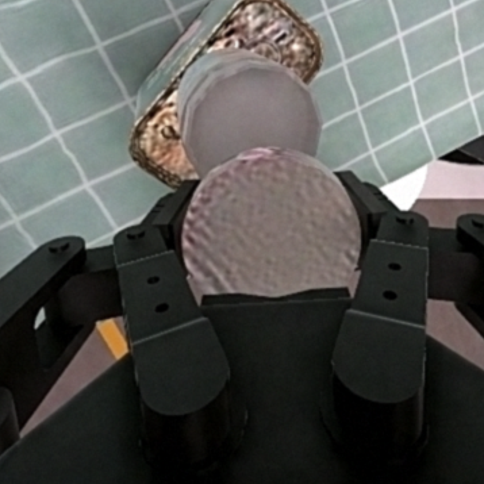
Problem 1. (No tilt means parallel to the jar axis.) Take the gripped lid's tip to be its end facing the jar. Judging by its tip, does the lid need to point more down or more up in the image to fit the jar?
up
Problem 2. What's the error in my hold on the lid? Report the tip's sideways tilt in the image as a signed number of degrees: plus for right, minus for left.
15.2°
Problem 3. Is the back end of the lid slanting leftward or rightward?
It slants leftward.
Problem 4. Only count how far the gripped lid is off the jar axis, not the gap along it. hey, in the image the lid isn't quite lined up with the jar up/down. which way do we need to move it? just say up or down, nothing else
up
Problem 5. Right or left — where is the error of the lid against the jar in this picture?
Right
